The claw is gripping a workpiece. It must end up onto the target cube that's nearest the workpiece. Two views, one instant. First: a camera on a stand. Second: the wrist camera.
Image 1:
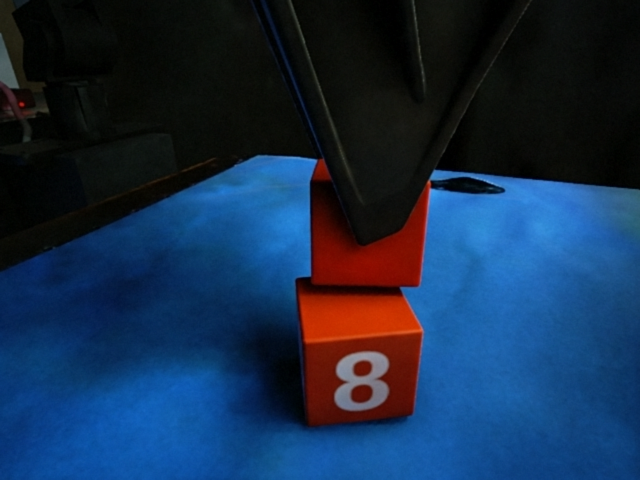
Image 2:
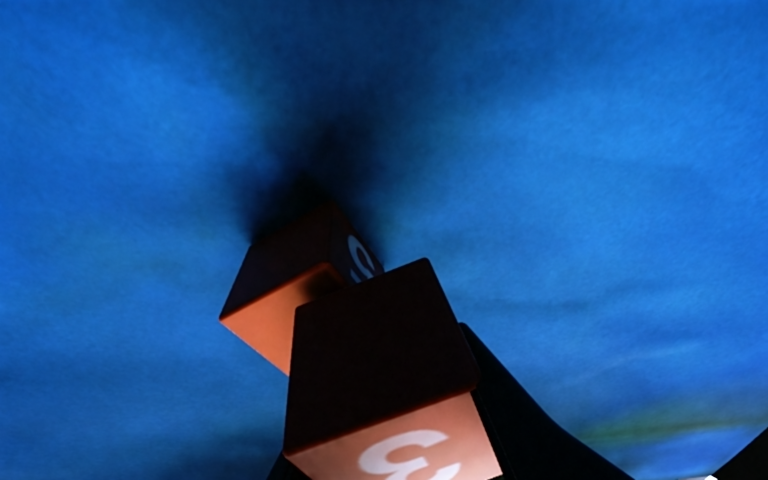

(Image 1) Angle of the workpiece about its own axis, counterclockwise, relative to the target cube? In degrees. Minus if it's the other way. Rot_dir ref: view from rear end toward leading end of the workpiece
-9.8
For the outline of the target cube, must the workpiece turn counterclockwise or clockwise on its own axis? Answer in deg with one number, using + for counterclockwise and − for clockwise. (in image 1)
9.8
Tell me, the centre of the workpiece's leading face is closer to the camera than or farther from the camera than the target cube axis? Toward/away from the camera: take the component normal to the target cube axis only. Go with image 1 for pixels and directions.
Farther
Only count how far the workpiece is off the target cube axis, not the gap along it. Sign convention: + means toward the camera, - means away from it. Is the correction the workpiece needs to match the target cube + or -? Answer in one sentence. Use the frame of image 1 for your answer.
The correction is +.
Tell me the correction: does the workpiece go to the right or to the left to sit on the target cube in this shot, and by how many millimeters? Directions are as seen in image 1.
To the left, 2.7 millimeters
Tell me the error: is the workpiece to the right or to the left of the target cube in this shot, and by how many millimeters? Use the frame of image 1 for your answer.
To the right, 2.7 millimeters
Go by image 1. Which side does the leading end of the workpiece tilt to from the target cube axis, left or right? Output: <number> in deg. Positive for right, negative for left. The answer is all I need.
-0.6
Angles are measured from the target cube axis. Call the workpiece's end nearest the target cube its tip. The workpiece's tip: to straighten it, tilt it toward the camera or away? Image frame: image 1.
Away, by 3.9°.
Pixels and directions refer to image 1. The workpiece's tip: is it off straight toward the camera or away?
Toward, by 3.9°.
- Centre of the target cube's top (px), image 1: (352, 300)
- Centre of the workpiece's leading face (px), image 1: (362, 264)
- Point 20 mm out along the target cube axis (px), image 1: (353, 233)
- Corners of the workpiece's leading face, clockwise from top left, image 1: (317, 244), (404, 246), (420, 288), (310, 286)
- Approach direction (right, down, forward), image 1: [0.02, 0.90, 0.44]
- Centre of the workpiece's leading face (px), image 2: (383, 325)
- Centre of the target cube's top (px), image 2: (310, 331)
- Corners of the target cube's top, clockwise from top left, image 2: (214, 320), (326, 260), (396, 342), (298, 386)
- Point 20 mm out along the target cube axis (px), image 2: (300, 414)
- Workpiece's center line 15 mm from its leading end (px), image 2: (395, 382)
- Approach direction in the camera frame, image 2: [-0.09, -0.54, 0.84]
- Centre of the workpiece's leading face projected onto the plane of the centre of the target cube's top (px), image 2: (382, 319)
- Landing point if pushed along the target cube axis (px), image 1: (362, 269)
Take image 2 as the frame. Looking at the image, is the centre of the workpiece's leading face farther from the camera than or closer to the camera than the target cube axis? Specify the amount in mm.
3.6 mm closer
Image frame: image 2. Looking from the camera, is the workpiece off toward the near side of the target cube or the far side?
Near side
